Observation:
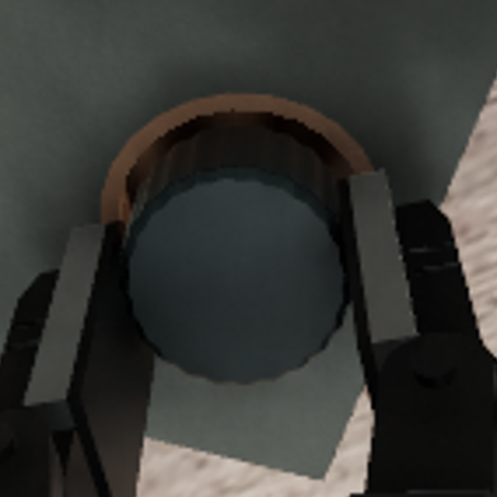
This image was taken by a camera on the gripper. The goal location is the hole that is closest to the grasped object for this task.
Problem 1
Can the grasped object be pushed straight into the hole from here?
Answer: No. Swing the grasped object's tail end 11° farther from the camera, pivoting on its leading end. Then slide it straight in.
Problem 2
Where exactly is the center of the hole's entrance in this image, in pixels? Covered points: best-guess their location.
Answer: (242, 218)
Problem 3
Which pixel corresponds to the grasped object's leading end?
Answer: (241, 230)
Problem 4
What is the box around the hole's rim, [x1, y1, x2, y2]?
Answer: [119, 110, 366, 320]
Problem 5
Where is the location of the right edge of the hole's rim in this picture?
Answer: (366, 221)
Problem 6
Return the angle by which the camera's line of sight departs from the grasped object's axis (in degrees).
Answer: 25
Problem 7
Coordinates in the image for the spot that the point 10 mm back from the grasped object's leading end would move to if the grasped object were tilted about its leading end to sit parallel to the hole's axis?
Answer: (239, 275)
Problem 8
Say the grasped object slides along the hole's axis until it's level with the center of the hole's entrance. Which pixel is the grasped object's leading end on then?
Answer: (241, 216)
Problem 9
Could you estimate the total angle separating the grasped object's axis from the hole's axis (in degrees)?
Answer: 11
